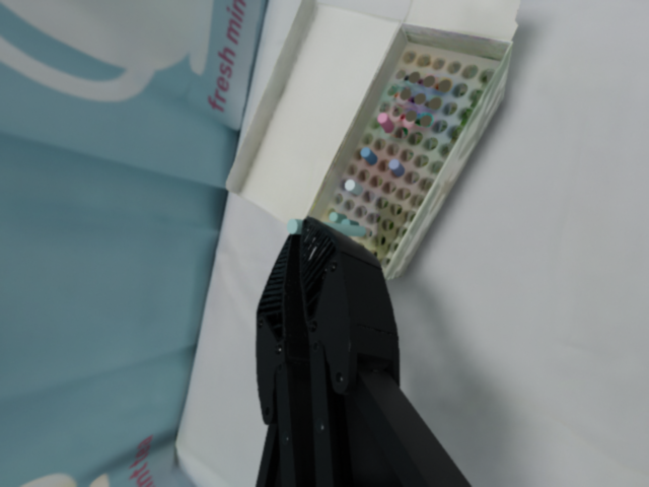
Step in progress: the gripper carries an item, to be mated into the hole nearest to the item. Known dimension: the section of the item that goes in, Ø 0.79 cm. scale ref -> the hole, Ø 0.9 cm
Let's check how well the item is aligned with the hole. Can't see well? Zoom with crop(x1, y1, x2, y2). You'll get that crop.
crop(310, 190, 420, 300)
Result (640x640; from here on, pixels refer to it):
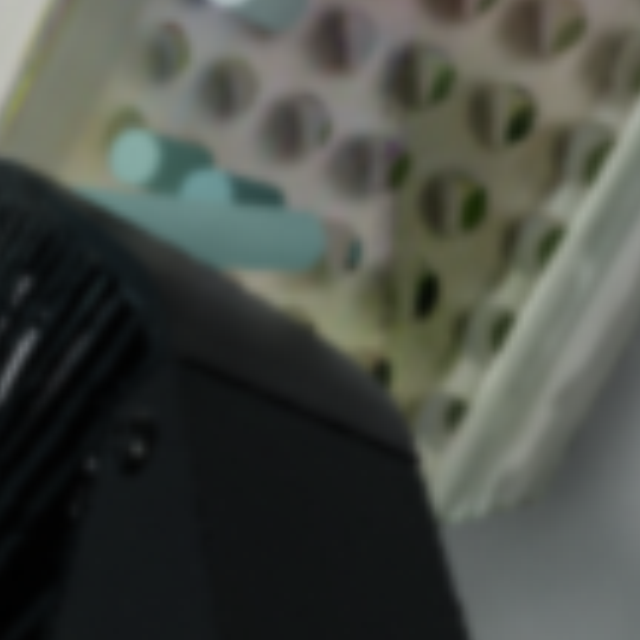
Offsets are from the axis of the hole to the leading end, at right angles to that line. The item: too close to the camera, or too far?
Too close
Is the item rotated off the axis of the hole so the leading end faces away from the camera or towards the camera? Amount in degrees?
Towards, 12°
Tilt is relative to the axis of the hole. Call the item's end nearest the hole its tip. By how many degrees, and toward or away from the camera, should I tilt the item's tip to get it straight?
12 degrees, away from the camera.
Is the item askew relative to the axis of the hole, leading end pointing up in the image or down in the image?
Up
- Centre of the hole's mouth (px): (331, 249)
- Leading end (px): (300, 240)
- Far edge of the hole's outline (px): (301, 242)
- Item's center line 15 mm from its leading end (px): (231, 235)
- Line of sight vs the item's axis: 33°
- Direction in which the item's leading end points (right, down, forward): [0.65, 0.01, 0.76]
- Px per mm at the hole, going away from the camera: 6.8
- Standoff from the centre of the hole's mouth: 22 mm
